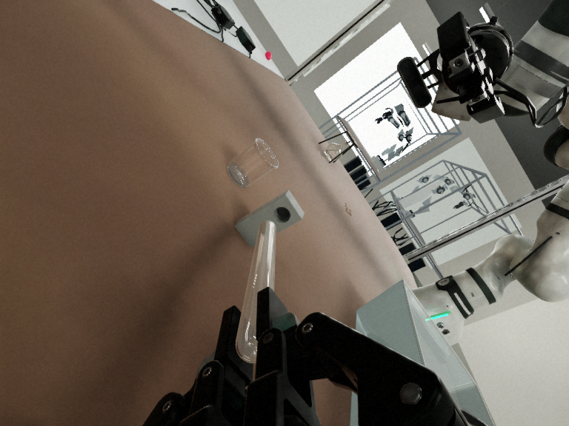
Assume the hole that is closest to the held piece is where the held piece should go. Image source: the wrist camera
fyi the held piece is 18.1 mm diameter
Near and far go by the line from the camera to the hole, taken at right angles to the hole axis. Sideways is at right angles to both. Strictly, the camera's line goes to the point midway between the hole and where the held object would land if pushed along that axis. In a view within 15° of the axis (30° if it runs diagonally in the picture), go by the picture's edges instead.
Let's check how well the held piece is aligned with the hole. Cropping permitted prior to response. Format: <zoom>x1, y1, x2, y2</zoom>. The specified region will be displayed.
<zoom>230, 170, 330, 270</zoom>
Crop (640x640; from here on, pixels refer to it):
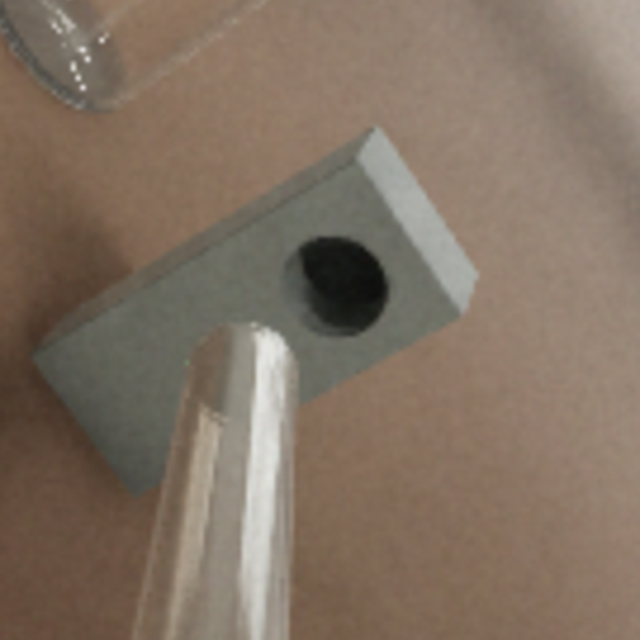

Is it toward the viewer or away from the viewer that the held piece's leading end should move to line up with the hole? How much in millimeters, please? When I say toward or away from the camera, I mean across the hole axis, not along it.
Toward, 7 mm

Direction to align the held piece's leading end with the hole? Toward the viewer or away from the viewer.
Toward

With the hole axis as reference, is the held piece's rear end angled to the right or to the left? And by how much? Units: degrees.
Right, 8°

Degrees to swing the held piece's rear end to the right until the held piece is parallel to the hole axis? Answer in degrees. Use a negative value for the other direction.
-8

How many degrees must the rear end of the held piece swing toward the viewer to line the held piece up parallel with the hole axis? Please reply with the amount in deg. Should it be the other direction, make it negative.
-10

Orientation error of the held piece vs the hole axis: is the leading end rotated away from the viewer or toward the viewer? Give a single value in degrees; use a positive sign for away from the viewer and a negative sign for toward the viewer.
10
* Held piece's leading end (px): [241, 373]
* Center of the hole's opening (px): [334, 287]
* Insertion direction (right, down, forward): [0.19, -0.35, 0.92]
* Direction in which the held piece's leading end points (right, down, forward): [-0.02, -0.28, 0.96]
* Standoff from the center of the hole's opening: 32 mm
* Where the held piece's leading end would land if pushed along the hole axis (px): [284, 301]
